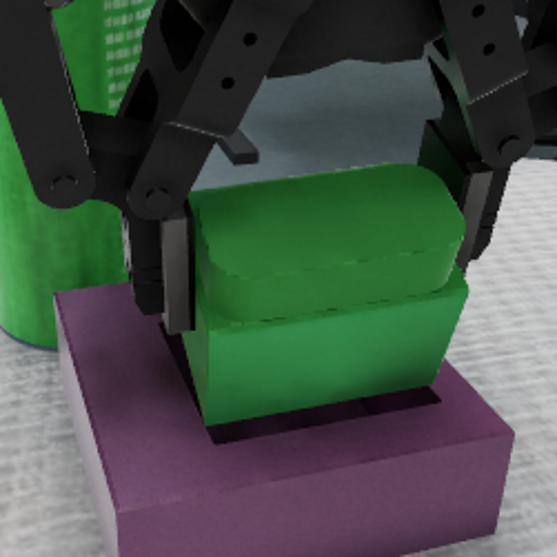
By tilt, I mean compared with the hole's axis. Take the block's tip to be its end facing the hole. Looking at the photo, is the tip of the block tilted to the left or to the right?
To the left.
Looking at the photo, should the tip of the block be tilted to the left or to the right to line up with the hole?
To the right.
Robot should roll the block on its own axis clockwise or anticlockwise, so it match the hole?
anticlockwise
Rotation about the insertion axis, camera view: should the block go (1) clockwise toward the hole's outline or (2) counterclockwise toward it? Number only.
2
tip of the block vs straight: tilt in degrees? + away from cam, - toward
+21°
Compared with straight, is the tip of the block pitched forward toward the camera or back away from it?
The tip is pitched back away from the camera.
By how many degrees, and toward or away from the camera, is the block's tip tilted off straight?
21 degrees, away from the camera.
